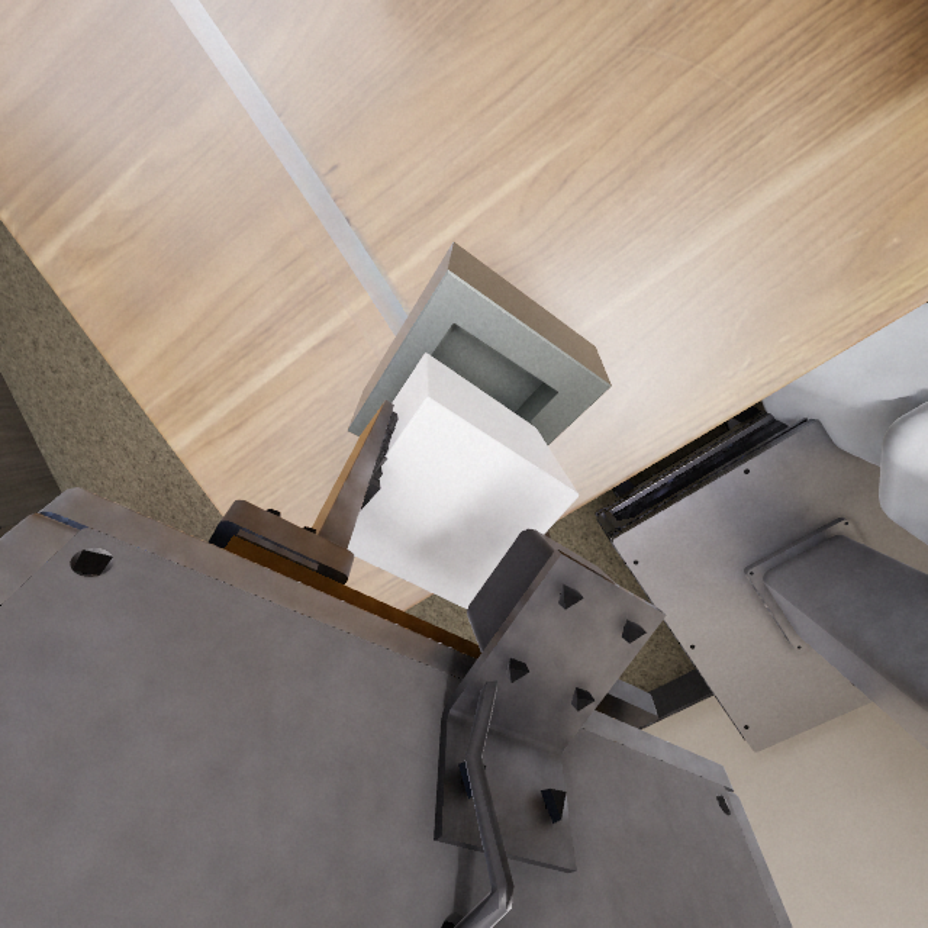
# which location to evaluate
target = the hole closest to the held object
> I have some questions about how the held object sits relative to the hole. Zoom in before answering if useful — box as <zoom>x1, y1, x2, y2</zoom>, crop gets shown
<zoom>210, 250, 660, 700</zoom>
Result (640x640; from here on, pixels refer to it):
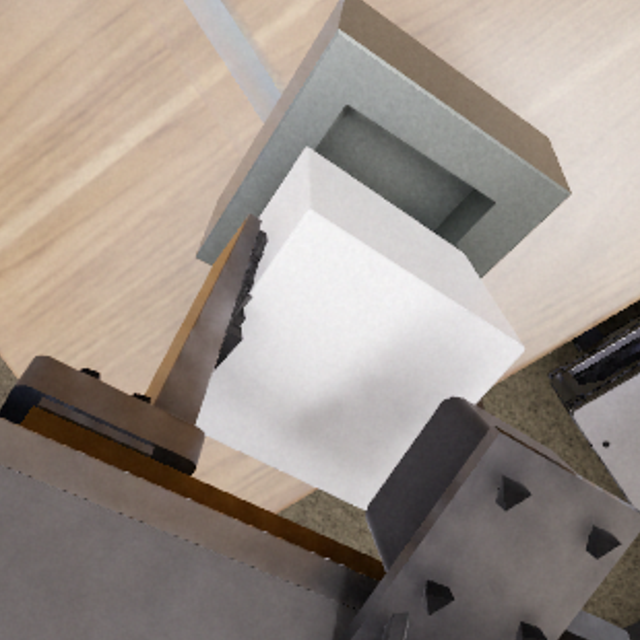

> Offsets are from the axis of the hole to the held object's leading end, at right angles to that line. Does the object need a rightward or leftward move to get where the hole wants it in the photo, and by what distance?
Rightward, 12.1 mm

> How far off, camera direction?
3.9 mm too far from the camera.

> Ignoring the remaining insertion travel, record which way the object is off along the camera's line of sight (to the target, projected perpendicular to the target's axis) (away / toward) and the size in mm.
Away, 3.9 mm
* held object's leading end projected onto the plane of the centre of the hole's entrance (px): [339, 226]
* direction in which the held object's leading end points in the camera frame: [-0.09, -0.44, 0.89]
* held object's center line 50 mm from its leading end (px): [342, 352]
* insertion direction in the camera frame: [0.04, -0.67, 0.75]

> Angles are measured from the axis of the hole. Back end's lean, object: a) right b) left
a

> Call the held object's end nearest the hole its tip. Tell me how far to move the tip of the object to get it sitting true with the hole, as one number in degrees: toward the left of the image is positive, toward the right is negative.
-6°
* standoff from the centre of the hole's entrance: 31.6 mm
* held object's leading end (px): [333, 278]
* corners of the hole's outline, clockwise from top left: [346, 103], [496, 202], [391, 309], [254, 236]
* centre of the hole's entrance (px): [371, 220]

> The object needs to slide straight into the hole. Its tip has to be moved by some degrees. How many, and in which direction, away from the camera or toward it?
16 degrees, toward the camera.

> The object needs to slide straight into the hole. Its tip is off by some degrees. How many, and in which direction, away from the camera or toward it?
16 degrees, away from the camera.
